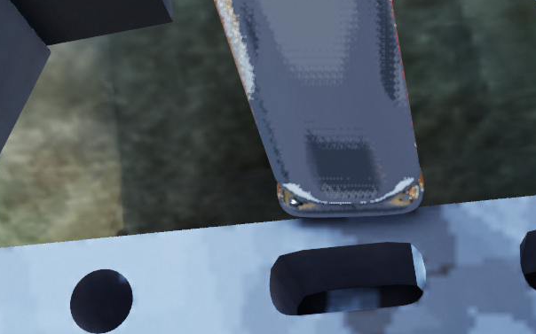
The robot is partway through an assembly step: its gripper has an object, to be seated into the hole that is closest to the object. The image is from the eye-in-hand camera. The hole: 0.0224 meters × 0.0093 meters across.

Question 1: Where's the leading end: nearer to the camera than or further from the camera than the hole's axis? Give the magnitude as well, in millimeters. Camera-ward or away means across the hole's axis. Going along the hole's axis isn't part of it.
further, 10.8 mm

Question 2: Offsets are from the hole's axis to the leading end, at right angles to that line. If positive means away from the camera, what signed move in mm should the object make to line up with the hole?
-10.8 mm

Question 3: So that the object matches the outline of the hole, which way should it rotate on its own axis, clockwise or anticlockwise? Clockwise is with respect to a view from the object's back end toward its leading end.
anticlockwise

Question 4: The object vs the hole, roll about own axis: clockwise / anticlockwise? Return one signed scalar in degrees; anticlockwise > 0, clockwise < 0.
-3

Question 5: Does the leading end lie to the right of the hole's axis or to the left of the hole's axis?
right

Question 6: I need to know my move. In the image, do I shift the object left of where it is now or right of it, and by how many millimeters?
Left of it, 4.8 mm

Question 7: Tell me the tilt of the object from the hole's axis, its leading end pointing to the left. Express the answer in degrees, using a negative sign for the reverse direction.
1

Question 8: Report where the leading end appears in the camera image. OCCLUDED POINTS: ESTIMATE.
(352, 193)

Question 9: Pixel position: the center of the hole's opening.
(347, 277)

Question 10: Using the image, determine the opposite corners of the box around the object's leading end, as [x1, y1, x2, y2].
[289, 168, 416, 220]

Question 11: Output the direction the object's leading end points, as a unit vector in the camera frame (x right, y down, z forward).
[0.09, 0.43, 0.90]

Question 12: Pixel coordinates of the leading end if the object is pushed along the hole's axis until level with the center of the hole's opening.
(353, 197)

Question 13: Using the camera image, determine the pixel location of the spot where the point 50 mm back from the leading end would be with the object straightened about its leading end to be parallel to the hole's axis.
(309, 52)
